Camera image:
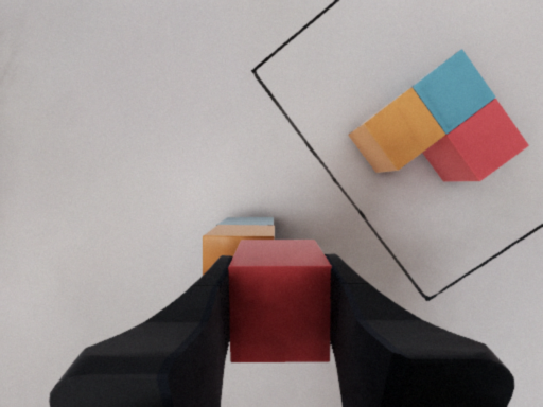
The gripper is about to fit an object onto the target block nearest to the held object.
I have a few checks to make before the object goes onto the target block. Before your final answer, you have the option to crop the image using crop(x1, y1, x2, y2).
crop(160, 160, 390, 390)
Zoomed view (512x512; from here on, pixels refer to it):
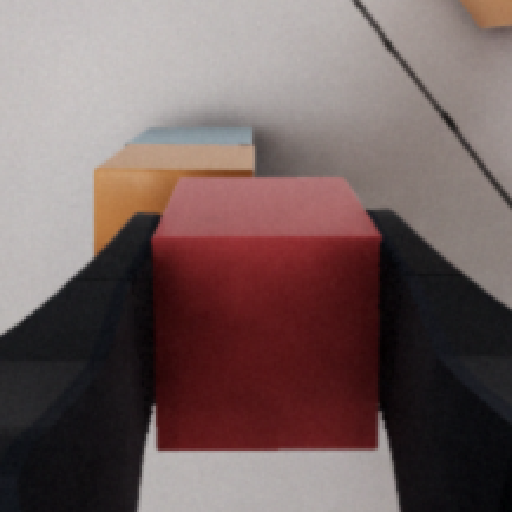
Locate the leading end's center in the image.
x=262, y=256
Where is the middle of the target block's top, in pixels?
x=173, y=248
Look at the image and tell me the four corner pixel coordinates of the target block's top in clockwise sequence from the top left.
x=91, y=167, x=254, y=169, x=253, y=327, x=93, y=324
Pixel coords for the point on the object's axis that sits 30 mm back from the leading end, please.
x=265, y=319
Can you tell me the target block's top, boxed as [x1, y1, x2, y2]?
[91, 167, 254, 327]
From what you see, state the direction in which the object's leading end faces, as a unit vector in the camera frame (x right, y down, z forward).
[0.00, -0.12, 0.99]
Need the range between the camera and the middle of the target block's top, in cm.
15.1 cm
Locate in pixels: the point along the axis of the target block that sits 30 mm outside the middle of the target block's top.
x=151, y=298
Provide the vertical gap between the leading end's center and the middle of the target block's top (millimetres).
3.6 mm
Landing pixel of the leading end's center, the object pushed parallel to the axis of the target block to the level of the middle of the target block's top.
x=262, y=251
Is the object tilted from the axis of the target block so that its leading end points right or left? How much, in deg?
left, 1.5°
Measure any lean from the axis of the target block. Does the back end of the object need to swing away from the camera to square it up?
No
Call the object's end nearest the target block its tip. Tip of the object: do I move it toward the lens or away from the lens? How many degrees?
Away from the lens, 2.5°
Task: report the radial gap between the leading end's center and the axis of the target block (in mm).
22.2 mm
